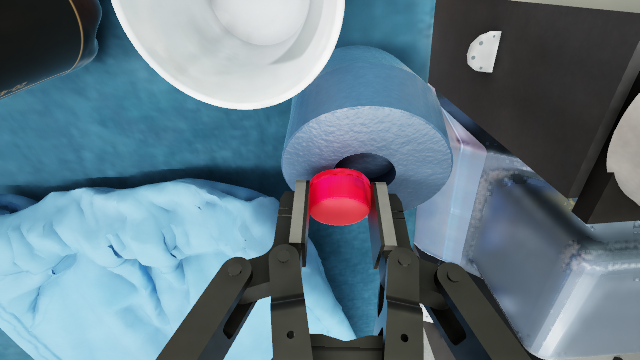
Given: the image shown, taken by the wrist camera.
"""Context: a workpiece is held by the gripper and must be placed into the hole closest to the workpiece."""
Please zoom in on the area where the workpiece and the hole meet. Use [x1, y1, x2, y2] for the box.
[230, 50, 440, 260]
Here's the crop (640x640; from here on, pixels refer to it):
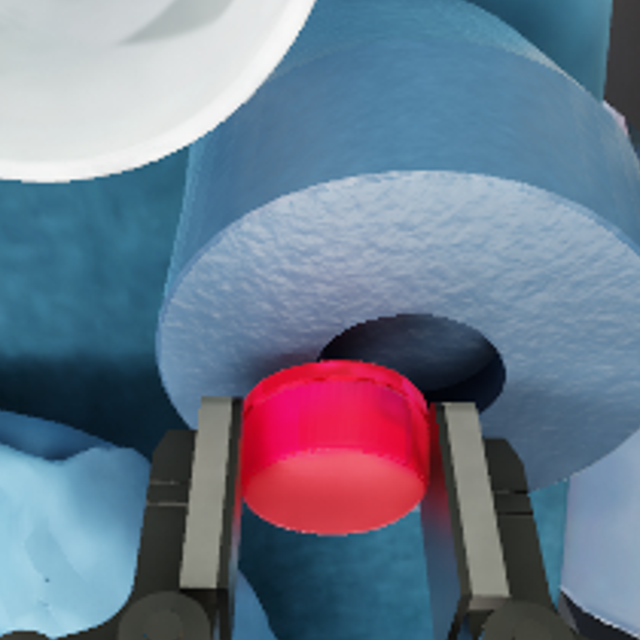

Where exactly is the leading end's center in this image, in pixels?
(334, 413)

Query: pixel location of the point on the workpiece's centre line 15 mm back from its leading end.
(334, 490)

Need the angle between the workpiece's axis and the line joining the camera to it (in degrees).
57.1°

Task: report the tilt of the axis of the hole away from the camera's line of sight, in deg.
50.4°

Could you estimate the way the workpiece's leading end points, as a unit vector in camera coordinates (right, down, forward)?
[0.03, -0.83, 0.56]

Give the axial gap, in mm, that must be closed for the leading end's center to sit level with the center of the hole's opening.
6.9 mm

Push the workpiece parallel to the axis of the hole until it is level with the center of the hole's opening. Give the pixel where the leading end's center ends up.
(335, 382)

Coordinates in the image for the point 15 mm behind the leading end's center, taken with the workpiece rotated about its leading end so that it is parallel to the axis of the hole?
(330, 487)

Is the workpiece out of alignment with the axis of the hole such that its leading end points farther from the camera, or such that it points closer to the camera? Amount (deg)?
closer, 4.6°

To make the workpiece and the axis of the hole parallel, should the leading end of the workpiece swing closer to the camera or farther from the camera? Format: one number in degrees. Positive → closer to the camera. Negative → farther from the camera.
-4.6

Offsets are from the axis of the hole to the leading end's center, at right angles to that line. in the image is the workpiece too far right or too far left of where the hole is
too far left

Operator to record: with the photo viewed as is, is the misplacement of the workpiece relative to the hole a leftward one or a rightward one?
Leftward

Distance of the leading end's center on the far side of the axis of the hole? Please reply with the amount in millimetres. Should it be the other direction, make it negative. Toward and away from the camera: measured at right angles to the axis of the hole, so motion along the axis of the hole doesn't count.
1.4

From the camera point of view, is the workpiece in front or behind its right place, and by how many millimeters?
Behind, 1.4 mm

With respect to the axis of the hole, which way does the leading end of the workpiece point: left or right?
left

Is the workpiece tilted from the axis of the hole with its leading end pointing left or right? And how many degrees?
left, 2.7°

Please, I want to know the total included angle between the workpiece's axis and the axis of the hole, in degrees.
5.4°
